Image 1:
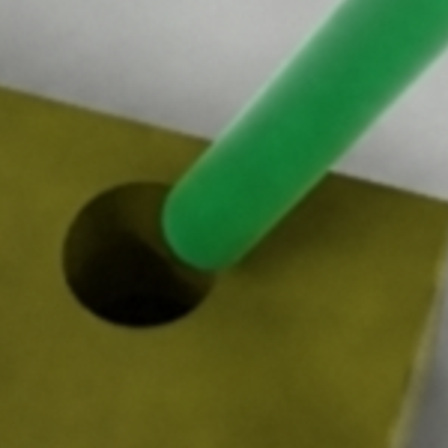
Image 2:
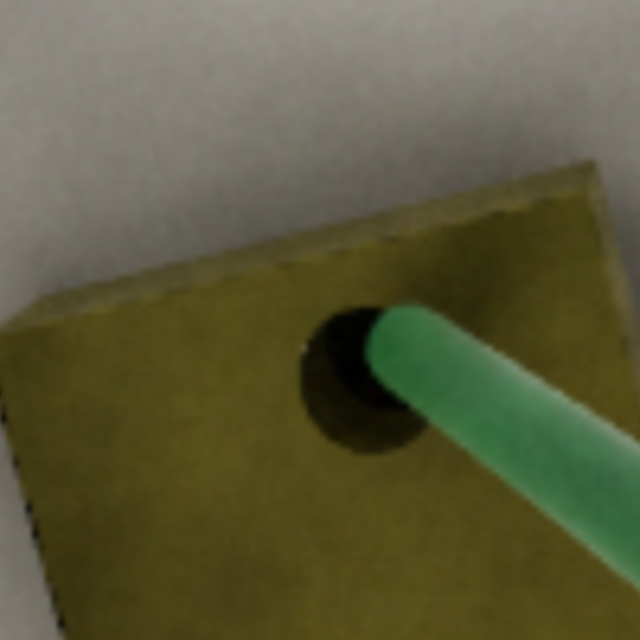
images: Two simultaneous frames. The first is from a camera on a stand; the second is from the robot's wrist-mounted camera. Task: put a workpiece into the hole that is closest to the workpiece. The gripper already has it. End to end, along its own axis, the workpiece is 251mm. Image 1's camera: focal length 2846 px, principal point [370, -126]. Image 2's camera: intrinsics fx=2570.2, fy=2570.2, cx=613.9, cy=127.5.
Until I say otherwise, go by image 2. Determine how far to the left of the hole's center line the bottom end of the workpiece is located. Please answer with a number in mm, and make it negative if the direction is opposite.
-3.9
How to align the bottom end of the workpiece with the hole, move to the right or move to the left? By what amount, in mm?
3.9 mm left
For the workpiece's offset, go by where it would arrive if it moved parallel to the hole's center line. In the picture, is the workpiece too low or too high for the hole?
It's too high in the picture.
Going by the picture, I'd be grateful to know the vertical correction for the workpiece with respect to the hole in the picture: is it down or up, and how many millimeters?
Down, 3.5 mm
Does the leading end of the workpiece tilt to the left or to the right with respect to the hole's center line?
left
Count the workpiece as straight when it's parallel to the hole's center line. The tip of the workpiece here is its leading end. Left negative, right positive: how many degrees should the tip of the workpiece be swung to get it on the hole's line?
20°
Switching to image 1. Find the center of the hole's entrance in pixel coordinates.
[142, 253]
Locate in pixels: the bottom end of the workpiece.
[208, 221]
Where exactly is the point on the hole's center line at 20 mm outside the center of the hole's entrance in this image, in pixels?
[141, 114]
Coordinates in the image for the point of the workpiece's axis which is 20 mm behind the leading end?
[294, 132]
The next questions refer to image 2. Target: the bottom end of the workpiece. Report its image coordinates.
[409, 349]
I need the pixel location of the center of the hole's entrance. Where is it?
[369, 380]
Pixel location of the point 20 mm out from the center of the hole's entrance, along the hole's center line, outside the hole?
[340, 430]
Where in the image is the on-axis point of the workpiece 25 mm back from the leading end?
[489, 408]
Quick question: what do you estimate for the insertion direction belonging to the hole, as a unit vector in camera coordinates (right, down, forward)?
[0.03, -0.10, 0.99]
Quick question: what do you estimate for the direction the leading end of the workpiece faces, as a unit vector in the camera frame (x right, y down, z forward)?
[-0.33, -0.11, 0.94]
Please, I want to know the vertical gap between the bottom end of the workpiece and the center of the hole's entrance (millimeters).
3.2
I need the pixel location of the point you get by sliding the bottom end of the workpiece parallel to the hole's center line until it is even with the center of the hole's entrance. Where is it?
[413, 342]
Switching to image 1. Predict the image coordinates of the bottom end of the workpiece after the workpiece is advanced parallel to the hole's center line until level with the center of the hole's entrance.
[208, 242]
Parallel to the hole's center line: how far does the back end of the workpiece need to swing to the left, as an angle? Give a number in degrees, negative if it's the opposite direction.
17
